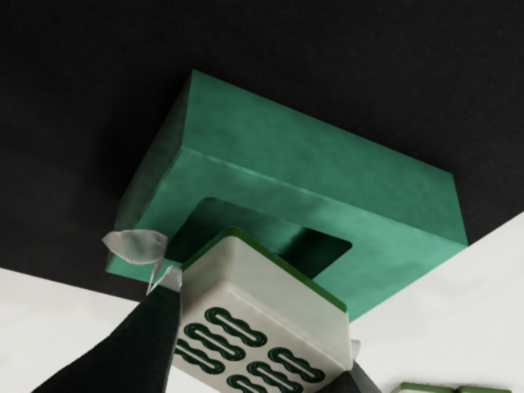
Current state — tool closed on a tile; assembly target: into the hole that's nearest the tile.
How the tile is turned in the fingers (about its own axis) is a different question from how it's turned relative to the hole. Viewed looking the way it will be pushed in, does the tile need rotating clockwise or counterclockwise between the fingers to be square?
counterclockwise
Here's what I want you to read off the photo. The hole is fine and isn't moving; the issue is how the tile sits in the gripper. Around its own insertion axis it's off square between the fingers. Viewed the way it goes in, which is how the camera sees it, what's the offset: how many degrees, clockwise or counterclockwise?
13 degrees clockwise
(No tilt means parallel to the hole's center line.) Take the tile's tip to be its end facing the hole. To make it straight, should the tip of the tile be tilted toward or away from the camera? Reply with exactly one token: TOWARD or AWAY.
TOWARD
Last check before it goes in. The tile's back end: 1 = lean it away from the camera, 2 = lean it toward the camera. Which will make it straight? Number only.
1
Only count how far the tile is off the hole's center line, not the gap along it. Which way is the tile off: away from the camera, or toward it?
away
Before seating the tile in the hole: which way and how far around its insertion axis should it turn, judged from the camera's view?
counterclockwise 14°
